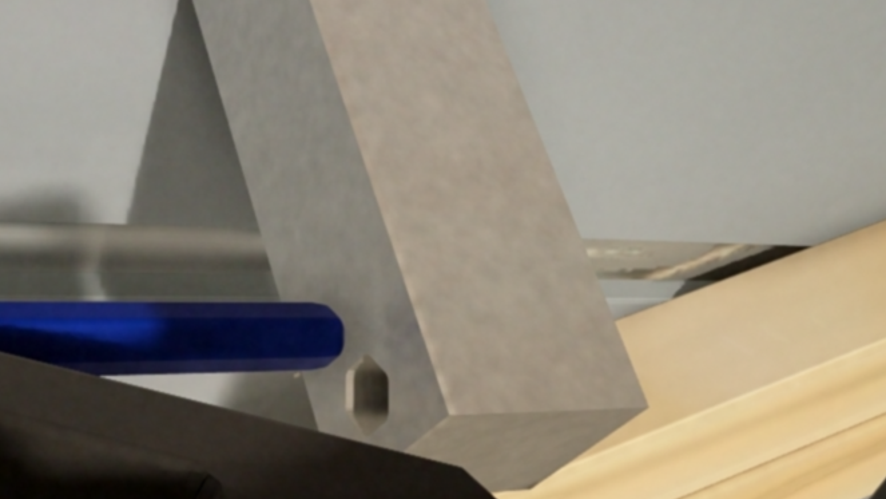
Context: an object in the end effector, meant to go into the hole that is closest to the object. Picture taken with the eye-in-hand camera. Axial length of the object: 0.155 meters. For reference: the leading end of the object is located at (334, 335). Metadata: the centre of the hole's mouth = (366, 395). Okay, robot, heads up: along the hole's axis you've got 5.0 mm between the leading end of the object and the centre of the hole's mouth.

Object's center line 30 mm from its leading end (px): (61, 339)
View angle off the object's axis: 53°

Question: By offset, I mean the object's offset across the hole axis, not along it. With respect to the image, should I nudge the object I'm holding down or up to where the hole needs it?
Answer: down

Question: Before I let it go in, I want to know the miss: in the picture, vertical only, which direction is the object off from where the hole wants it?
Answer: Up
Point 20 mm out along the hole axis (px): (194, 400)
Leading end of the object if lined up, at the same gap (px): (325, 396)

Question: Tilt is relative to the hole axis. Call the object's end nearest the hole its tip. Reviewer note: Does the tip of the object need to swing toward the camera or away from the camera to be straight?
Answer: The tip needs to swing 2° toward the camera.

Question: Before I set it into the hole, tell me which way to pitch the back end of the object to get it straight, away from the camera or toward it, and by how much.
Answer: Away from the camera by 2°
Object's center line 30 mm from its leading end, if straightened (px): (57, 337)

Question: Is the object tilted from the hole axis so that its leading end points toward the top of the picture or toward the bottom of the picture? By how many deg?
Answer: 0°

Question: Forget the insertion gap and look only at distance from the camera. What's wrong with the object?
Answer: Too close to the camera.

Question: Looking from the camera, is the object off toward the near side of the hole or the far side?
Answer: Near side
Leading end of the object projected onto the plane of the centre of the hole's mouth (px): (375, 335)
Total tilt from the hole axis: 2°
